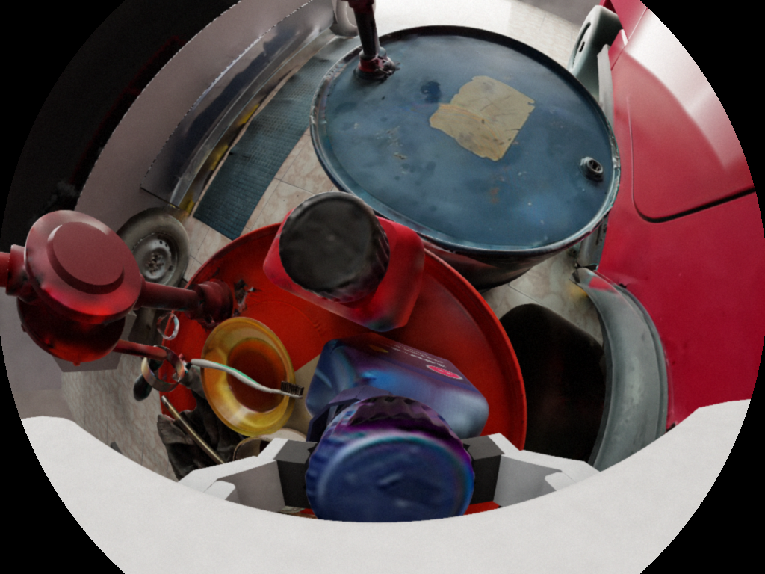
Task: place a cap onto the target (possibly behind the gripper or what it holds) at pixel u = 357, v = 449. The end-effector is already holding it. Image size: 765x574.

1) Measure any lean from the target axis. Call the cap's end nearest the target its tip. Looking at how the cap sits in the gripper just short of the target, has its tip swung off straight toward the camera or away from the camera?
Its tip has swung 10° away from the camera.

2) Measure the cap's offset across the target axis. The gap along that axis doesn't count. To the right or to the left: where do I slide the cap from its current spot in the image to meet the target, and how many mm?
To the left, 12.1 mm

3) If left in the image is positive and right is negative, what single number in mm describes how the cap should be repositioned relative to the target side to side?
+12.1 mm

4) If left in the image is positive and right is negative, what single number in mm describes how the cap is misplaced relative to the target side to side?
-12.1 mm

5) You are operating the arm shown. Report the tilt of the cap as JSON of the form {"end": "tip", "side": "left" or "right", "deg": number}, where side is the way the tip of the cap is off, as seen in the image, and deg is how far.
{"end": "tip", "side": "left", "deg": 4}

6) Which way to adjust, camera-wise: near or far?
Far.
